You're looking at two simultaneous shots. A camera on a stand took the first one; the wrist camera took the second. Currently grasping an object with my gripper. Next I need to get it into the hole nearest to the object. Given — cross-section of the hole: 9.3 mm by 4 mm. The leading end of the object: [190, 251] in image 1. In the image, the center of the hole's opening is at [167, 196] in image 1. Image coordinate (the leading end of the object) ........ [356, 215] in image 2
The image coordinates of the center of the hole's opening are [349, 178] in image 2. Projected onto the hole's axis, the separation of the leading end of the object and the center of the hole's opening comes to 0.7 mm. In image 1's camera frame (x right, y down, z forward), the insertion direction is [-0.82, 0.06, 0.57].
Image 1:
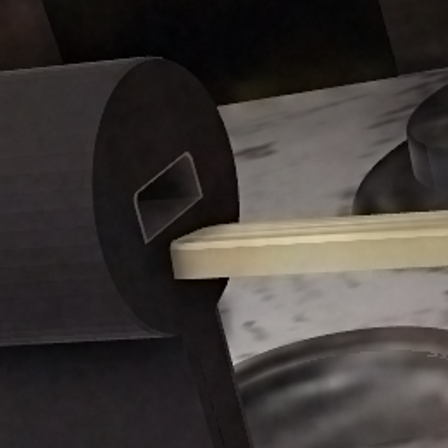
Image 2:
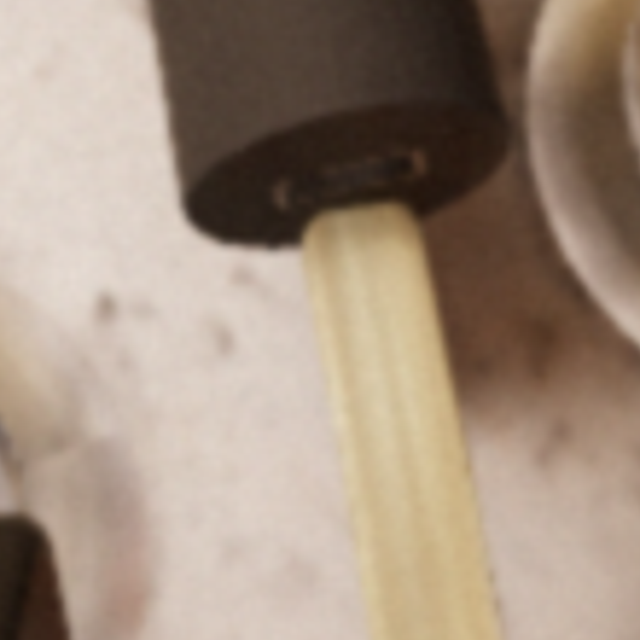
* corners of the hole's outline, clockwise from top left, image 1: [134, 195], [188, 152], [200, 196], [147, 240]
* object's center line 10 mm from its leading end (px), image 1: [295, 245]
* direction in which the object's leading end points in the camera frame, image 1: [-0.81, 0.05, 0.58]
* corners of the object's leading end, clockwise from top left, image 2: [302, 216], [415, 198], [409, 215], [298, 232]
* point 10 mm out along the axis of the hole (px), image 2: [380, 326]
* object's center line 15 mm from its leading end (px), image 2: [400, 440]
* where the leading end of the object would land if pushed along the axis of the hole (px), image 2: [354, 205]
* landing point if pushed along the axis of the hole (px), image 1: [183, 252]

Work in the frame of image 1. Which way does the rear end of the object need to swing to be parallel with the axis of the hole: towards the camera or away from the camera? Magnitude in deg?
1° away

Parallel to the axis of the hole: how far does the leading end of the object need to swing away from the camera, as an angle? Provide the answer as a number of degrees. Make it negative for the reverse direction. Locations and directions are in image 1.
-1

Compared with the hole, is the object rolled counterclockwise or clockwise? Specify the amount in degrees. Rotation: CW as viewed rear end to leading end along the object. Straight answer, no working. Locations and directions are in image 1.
10° clockwise

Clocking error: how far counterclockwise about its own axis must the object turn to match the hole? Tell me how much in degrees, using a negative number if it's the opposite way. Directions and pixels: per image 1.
10

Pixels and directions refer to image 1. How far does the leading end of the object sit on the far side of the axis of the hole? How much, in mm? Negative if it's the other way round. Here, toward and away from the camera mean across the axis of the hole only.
1.8
